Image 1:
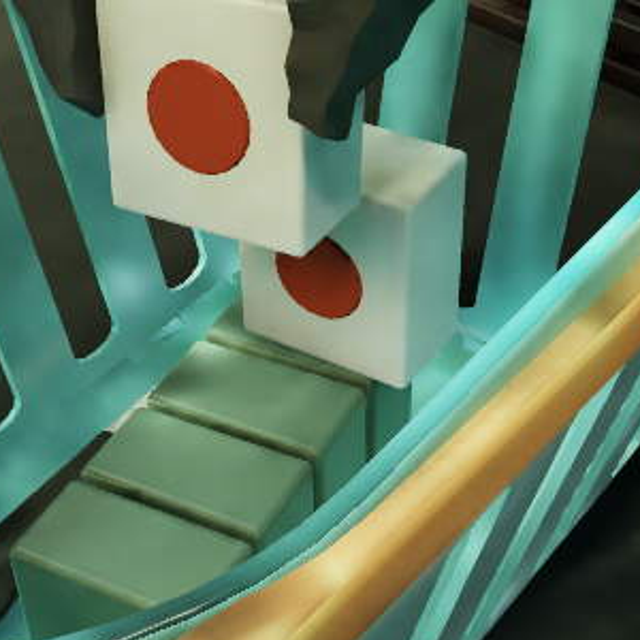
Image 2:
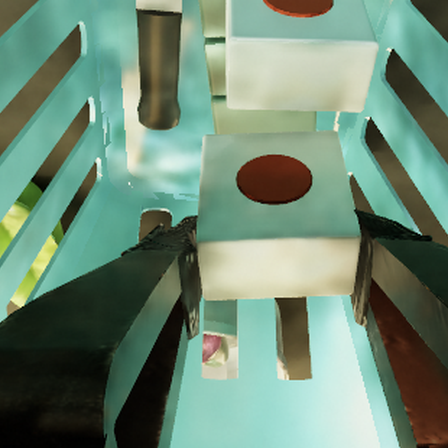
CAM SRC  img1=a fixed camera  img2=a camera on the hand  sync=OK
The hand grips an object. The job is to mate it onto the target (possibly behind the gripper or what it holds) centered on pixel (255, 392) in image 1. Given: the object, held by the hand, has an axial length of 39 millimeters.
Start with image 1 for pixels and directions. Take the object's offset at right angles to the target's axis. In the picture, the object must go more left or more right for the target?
More right
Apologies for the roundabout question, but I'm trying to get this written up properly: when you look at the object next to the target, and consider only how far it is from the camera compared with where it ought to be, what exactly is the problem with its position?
It's too close to the camera
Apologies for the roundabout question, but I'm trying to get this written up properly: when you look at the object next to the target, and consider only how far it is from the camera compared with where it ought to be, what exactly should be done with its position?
Move it farther from the camera
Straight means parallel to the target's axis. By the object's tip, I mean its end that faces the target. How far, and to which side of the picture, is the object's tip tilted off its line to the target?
1.9° to the left
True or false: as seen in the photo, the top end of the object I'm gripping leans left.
False
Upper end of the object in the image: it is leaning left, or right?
right
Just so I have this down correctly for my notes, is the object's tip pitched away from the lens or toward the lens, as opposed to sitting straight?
Toward
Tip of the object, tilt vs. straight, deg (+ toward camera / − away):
4.1°
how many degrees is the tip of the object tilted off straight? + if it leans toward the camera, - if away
+4.1°
